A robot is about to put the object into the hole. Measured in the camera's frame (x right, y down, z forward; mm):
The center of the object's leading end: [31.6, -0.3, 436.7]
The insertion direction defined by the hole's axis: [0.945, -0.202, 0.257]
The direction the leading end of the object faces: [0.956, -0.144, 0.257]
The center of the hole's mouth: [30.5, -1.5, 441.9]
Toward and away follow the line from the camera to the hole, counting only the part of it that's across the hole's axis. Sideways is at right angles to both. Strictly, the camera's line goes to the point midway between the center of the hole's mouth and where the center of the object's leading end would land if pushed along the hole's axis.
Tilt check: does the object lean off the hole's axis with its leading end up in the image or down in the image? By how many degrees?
3 degrees down
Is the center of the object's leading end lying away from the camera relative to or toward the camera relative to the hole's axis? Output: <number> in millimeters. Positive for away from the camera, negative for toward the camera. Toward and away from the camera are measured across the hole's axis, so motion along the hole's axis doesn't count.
-5.2
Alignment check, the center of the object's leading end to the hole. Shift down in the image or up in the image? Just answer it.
up
